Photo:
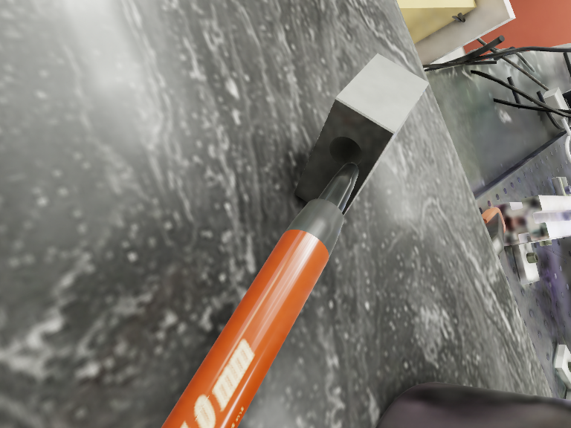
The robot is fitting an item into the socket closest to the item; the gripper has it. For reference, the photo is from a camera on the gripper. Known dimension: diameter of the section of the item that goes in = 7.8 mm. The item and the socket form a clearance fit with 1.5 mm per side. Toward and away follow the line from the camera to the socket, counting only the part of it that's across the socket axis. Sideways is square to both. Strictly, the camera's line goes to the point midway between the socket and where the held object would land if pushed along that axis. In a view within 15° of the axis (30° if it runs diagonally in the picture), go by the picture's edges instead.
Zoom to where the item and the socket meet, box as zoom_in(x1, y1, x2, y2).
zoom_in(320, 110, 440, 230)
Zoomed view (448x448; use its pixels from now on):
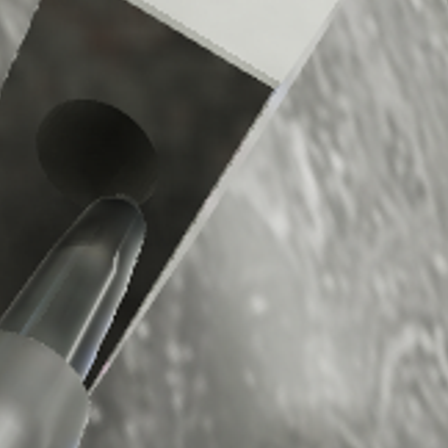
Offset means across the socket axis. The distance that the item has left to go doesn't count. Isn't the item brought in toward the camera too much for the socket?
No
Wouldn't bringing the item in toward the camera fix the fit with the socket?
Yes
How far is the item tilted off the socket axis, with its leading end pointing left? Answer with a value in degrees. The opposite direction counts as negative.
4
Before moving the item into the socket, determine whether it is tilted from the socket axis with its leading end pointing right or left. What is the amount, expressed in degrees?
left, 4 degrees
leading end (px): (126, 204)
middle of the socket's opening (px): (96, 157)
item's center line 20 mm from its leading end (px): (34, 361)
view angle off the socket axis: 41 degrees
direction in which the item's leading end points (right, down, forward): [0.44, -0.66, 0.61]
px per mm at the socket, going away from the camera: 9.4
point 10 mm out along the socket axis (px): (44, 224)
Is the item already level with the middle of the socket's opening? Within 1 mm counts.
yes
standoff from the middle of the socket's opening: 0.1 mm
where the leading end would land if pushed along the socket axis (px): (126, 204)
